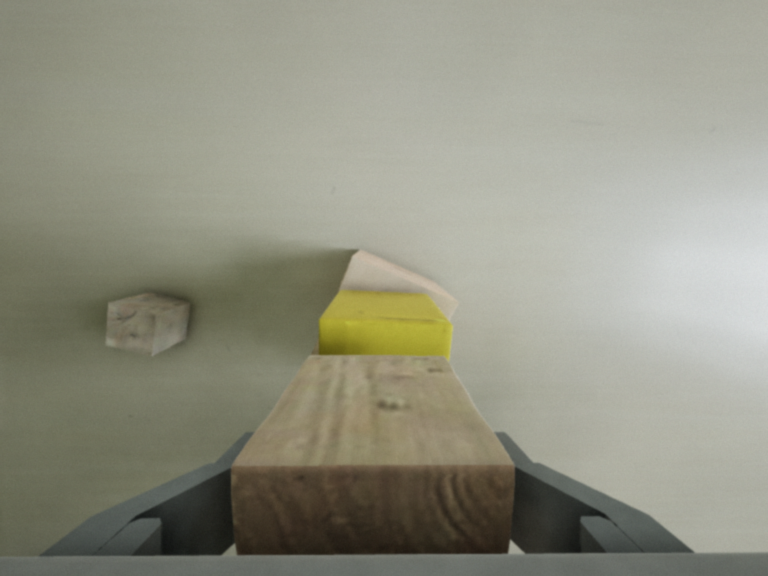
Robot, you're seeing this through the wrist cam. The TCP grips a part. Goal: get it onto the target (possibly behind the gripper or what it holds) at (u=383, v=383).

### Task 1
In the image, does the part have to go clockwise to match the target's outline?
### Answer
Yes.
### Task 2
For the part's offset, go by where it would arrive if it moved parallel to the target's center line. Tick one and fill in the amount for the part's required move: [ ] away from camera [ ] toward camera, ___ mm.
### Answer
Toward camera, 0.9 mm
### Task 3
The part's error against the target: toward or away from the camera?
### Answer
Away
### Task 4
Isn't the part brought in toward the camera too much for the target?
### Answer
No
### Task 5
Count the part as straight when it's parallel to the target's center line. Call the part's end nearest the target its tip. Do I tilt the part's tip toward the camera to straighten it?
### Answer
Yes.
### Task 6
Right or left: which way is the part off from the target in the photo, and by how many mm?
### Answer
Left, 2.7 mm
